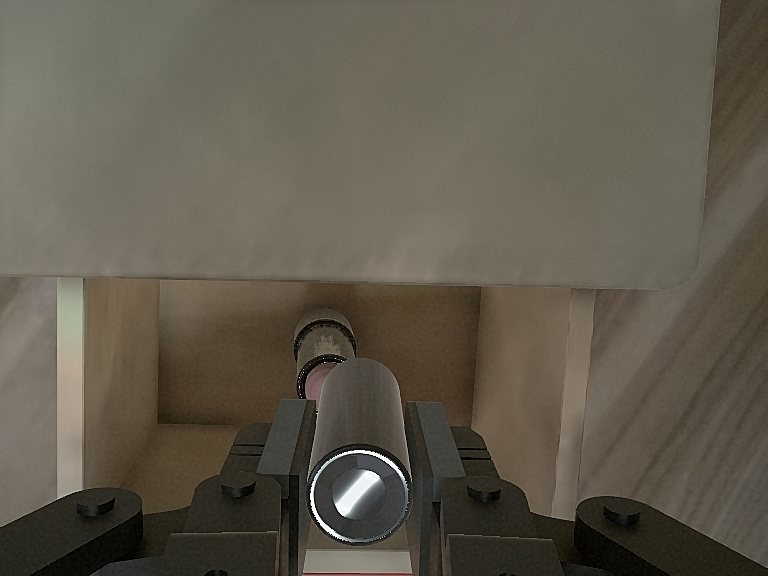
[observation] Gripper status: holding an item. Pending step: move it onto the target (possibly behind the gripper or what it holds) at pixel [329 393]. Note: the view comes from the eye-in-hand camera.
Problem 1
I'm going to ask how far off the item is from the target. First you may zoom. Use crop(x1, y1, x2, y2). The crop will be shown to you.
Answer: crop(260, 310, 430, 480)
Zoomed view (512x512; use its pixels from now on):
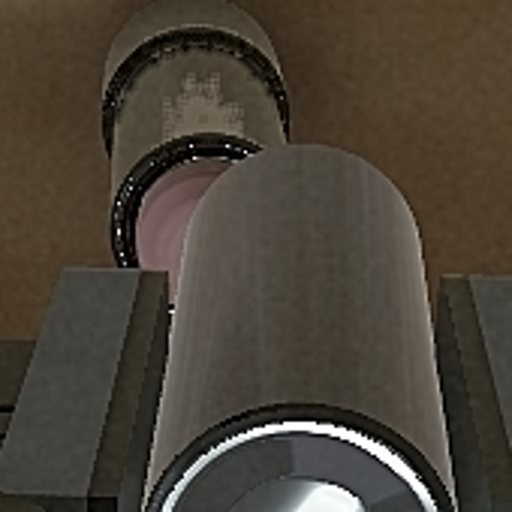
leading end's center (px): (302, 258)
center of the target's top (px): (210, 252)
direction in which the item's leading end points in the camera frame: [-0.03, -0.17, 0.99]
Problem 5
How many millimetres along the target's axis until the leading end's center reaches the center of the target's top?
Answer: Can't tell exactly when looking along the axis: probably 0 to 12 mm. A look from the side would help.
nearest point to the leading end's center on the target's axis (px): (210, 256)
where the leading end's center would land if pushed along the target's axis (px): (301, 255)
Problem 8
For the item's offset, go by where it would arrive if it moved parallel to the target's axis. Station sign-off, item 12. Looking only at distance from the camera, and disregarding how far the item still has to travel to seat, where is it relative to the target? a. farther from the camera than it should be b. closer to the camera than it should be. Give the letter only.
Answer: a
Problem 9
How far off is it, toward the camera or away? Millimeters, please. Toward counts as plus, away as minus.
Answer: -1.4 mm
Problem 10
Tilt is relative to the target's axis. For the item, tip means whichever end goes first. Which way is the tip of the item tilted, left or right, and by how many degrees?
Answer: Right, 3.9 degrees
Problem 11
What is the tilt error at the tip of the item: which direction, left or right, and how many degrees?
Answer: Right, 3.9°
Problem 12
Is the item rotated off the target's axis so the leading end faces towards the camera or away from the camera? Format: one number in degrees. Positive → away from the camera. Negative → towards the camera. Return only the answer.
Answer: -1.6
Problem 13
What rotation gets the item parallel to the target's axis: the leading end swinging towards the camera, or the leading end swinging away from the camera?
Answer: away
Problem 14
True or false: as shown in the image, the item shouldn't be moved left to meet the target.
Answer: False
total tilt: 4.2 degrees
